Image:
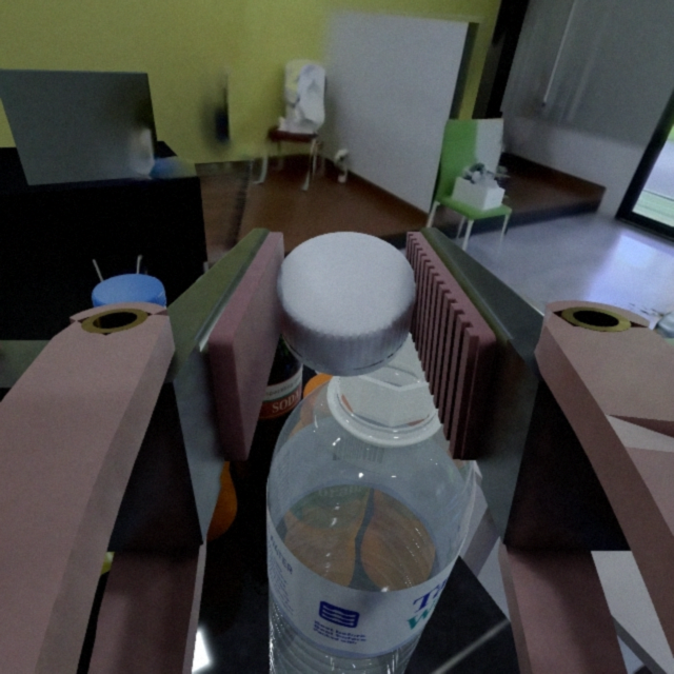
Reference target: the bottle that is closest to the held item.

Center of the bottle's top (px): (394, 356)
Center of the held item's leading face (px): (345, 320)
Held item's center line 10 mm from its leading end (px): (345, 293)
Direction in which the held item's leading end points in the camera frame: [0.01, 0.57, 0.82]
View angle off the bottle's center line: 53°
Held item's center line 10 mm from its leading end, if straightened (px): (349, 283)
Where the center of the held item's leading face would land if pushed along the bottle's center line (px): (342, 348)

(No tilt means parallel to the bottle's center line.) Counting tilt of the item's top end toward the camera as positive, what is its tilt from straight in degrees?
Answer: 20°

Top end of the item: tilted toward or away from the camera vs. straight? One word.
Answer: toward

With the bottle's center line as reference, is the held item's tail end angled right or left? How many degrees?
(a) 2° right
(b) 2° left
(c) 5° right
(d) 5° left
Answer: b

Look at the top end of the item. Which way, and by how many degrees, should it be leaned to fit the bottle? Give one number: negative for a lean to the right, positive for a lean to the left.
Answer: -2°
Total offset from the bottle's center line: 13 mm
